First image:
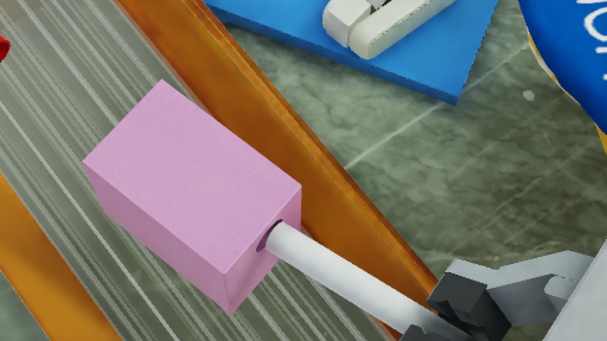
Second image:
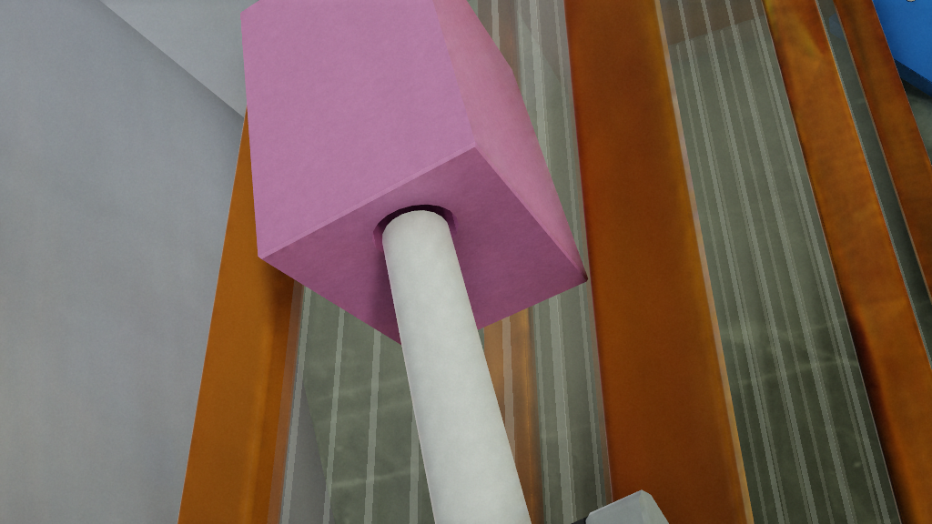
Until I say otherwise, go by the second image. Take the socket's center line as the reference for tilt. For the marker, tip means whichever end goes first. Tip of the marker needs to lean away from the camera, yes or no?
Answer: No
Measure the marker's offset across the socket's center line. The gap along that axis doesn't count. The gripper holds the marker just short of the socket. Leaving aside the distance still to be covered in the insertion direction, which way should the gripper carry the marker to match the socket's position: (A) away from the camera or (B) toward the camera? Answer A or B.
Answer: A
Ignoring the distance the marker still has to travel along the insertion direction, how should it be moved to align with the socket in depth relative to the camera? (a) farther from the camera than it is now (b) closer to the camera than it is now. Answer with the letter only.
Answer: a
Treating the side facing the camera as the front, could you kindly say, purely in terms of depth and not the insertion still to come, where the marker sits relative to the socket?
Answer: In front of it
